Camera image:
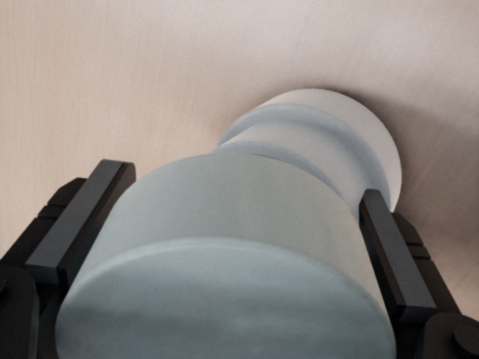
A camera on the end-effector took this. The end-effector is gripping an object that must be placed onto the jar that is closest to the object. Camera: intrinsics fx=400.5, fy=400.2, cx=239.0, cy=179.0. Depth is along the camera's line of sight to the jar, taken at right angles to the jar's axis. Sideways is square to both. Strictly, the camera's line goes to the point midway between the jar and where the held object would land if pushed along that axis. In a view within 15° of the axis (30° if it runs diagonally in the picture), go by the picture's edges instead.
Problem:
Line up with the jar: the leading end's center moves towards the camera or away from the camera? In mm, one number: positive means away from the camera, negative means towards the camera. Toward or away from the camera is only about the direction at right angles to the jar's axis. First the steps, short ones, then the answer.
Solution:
Leading end at [232, 265], jar at [261, 230]
Gap along the axis ≈ 14.7 mm
Pushed straight on, it lands at [262, 231]
Its miss has a component of 0.2 px away from the camera
Scale that way ≈ 3.25 px/mm
Offset = 0.2 / 3.25 = 0.1 mm
Final answer: -0.1

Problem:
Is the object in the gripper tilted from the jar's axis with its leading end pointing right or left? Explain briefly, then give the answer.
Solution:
Leading end at [232, 265]
20 mm back along its center line: [224, 352]
If it were straight, that would be at [174, 332]
The difference has a component of 51.8 px right
At about 6.15 px/mm, that's 51.8 / 6.15 = 8.4 mm
Its back end leans asin(8.4 / 20) = 25° that way, so its leading end points left
Final answer: left
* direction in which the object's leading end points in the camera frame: [0.05, -0.53, 0.84]
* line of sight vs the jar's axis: 40°
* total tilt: 26°
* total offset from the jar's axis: 0.3 mm
